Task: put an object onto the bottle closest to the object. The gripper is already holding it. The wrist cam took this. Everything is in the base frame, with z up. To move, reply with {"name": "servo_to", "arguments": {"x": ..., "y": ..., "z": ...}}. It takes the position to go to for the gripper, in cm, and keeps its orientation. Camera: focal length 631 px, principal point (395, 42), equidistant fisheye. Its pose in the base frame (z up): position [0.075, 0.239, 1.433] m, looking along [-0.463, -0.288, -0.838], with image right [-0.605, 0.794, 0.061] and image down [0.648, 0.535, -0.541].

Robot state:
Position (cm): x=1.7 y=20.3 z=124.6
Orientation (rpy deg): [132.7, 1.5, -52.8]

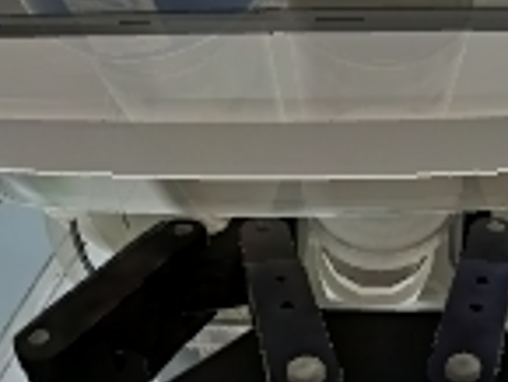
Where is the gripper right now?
x=1.7 y=20.3 z=124.6
